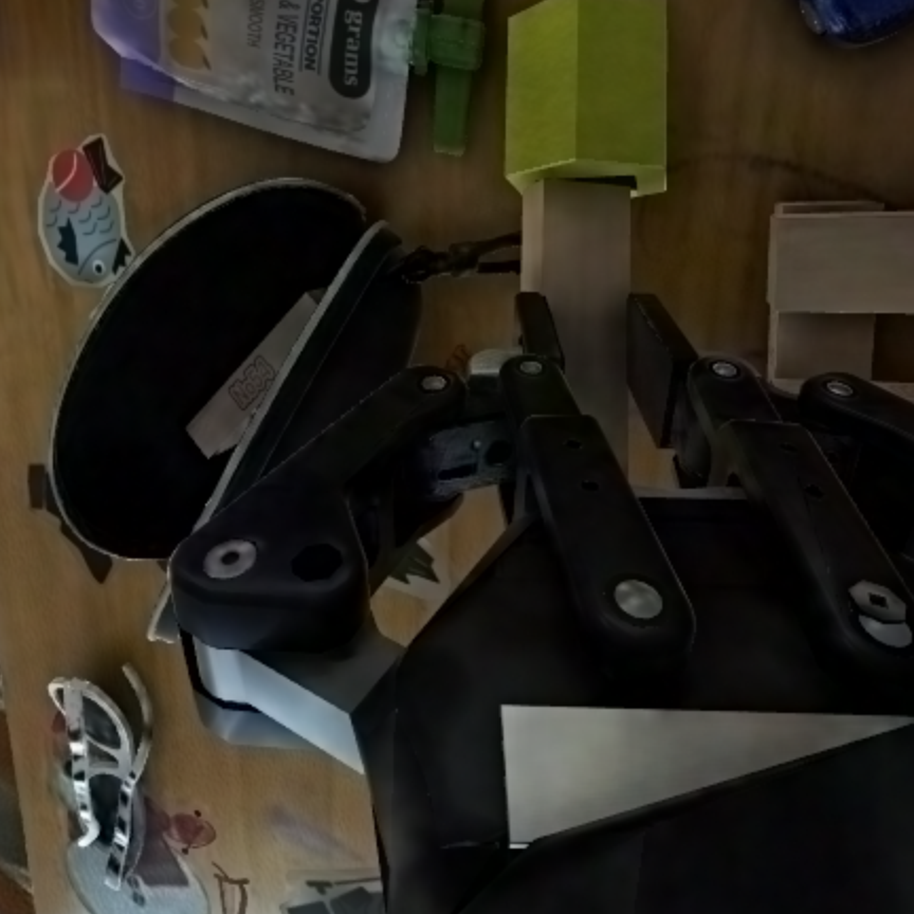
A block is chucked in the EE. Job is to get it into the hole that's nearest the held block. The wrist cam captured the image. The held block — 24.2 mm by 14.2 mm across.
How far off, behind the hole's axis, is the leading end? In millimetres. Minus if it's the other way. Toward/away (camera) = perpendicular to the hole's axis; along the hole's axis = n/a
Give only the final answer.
-2.4
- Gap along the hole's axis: 1.4 mm
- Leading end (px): (575, 187)
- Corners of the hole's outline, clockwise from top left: (535, 180), (635, 174), (637, 189), (545, 193)
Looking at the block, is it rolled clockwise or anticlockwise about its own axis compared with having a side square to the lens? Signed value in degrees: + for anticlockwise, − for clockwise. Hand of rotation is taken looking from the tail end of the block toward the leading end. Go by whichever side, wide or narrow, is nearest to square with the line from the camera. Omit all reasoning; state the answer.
-26
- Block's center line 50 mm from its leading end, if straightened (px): (572, 380)
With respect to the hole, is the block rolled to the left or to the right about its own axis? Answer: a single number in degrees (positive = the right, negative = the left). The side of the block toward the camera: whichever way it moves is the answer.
34
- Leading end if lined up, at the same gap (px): (587, 190)
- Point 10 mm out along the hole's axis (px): (586, 222)
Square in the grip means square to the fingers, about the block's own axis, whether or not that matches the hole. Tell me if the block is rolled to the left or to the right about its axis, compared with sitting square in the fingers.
Right
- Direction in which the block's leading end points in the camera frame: [0.02, -1.00, 0.06]
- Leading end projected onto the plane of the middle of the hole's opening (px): (575, 182)
